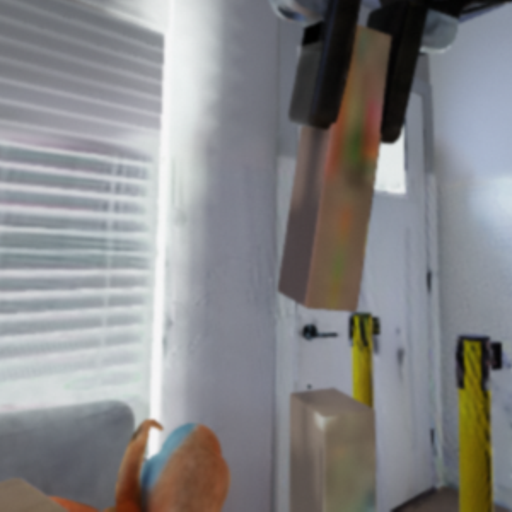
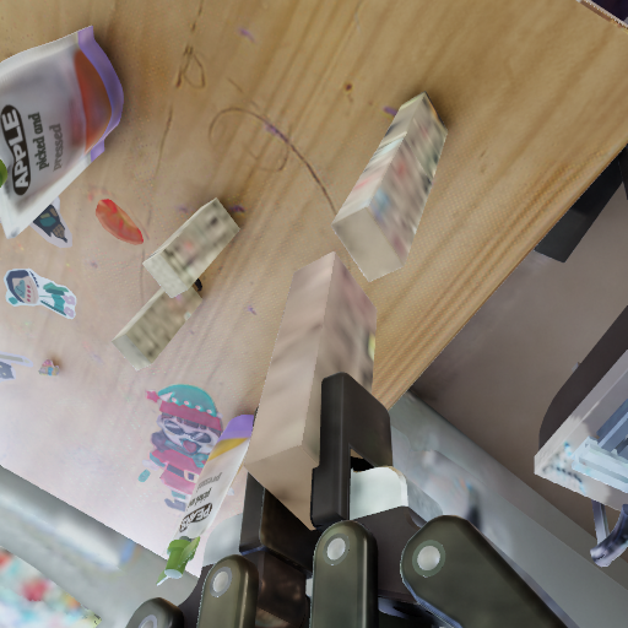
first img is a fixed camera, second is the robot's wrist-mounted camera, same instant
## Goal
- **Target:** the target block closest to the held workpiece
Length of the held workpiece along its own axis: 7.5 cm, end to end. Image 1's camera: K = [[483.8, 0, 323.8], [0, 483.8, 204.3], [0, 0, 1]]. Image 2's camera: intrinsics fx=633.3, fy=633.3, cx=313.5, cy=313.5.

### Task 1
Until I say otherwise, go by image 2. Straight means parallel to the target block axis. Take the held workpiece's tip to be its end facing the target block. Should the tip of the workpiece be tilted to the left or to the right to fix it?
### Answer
The tip should be tilted to the right.
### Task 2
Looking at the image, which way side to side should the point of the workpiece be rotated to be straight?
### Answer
Right
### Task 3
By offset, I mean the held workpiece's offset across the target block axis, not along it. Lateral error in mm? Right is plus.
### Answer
-3.0 mm
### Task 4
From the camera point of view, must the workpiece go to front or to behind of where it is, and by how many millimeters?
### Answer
To front, 3.2 mm
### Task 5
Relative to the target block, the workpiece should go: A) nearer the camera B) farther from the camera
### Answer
A
